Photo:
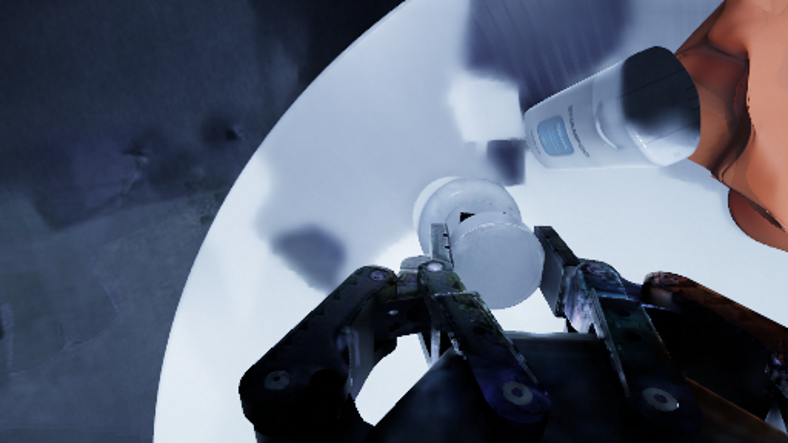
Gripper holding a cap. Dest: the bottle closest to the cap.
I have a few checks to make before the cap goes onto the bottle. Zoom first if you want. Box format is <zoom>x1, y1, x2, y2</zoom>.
<zoom>390, 150, 550, 310</zoom>
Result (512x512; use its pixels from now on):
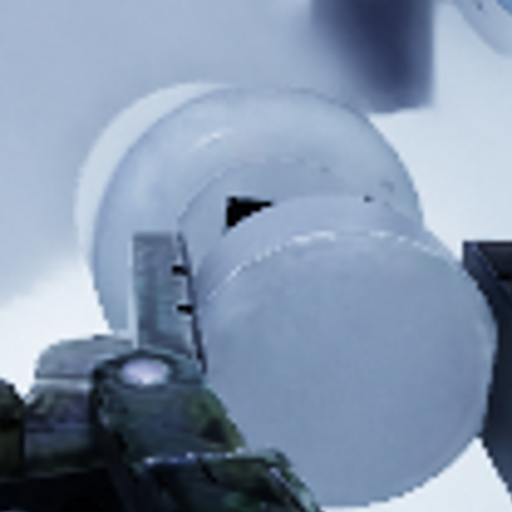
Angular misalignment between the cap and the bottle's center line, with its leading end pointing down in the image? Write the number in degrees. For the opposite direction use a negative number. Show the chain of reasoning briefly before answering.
Leading end at (317, 319)
10 mm back along its center line: (330, 354)
If it were straight, that would be at (336, 334)
The difference has a component of 19.9 px down in the image
At about 7.61 px/mm, that's 19.9 / 7.61 = 2.6 mm
Its tail end leans asin(2.6 / 10) = 15° that way, so its leading end points up in the image
Answer: -15
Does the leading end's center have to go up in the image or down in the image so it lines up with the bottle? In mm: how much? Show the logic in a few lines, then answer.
Leading end at (317, 319), bottle at (289, 274)
Gap along the axis ≈ 14.1 mm
Pushed straight on, it lands at (294, 301)
Its miss has a component of 27.0 px down in the image
Scale that way ≈ 6.67 px/mm
Offset = 27.0 / 6.67 = 4.0 mm
Answer: Up, 4.0 mm
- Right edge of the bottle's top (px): (399, 274)
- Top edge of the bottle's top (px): (292, 164)
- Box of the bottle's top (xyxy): [180, 165, 399, 380]
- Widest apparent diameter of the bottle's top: 221 px
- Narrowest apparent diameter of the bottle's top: 212 px
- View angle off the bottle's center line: 15°
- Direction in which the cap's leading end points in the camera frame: [0.06, -0.37, 0.93]
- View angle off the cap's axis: 28°
